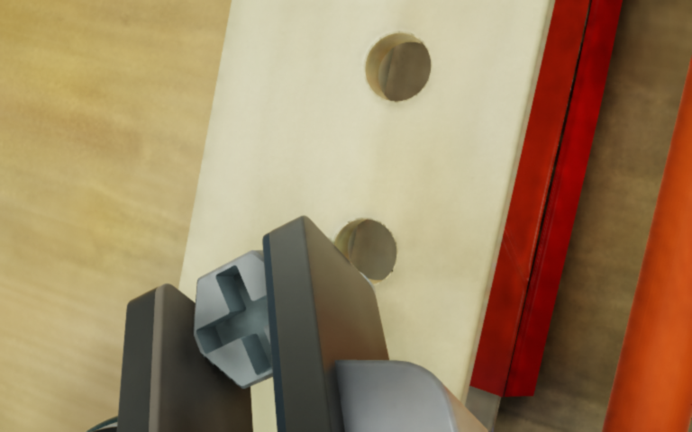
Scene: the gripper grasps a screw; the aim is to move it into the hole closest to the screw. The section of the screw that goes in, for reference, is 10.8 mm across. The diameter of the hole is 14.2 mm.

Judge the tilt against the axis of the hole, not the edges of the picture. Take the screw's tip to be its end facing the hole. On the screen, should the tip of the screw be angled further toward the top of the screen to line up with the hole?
Yes
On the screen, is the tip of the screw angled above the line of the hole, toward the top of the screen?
No
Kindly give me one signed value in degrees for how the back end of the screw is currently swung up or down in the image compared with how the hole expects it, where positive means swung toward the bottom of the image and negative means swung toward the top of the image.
-3°
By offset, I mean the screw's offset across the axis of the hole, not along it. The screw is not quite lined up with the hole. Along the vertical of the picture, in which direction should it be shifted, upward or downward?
Upward
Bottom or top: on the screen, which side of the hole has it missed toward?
bottom
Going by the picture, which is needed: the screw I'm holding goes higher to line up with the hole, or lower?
higher
